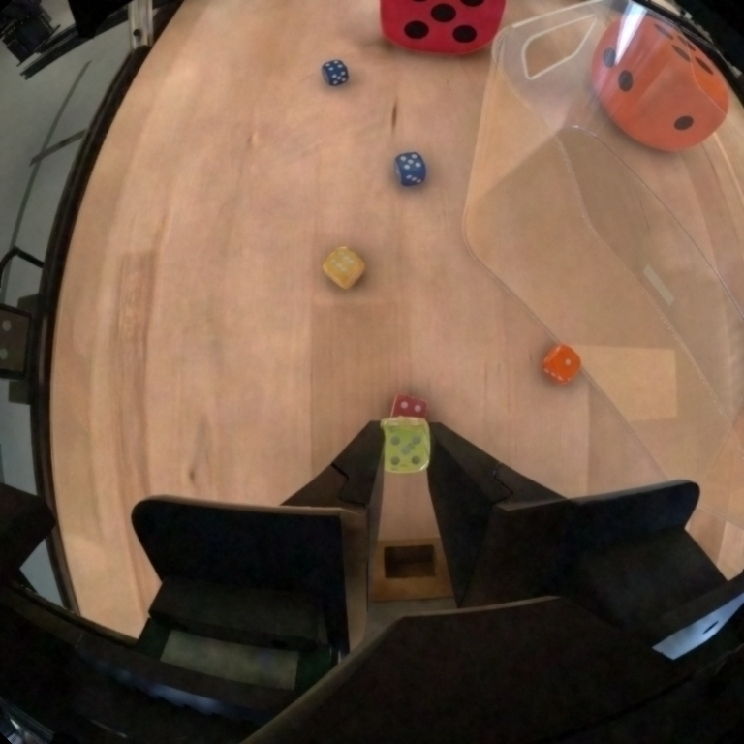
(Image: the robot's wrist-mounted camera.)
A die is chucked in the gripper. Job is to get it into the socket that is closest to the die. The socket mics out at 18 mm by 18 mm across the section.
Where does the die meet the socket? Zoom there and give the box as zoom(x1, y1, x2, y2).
zoom(300, 360, 530, 590)
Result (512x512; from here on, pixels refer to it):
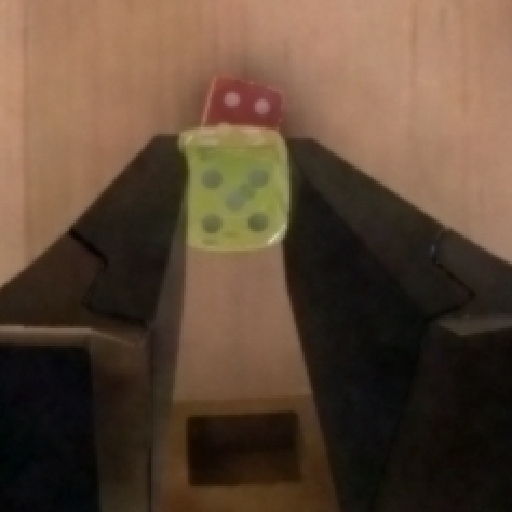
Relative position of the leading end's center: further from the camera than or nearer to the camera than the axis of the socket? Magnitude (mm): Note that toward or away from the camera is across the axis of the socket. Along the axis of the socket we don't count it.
2.5 mm further
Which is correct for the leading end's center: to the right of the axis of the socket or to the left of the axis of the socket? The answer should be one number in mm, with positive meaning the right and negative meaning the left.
-2.3
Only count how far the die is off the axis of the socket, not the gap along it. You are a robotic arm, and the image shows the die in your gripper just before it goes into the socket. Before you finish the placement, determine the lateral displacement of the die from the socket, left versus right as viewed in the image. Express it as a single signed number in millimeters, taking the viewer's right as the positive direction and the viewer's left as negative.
-2.3 mm
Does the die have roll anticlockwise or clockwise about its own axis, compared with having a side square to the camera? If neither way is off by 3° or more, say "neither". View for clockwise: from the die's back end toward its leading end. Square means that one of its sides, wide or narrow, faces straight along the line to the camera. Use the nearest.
anticlockwise
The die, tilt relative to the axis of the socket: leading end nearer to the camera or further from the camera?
nearer
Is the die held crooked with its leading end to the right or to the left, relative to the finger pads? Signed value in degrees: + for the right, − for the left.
2
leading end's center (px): (230, 234)
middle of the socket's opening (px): (246, 447)
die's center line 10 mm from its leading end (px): (230, 163)
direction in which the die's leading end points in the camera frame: [0.02, 1.00, 0.08]
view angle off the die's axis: 70°
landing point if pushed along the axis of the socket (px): (231, 437)
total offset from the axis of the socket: 3.4 mm
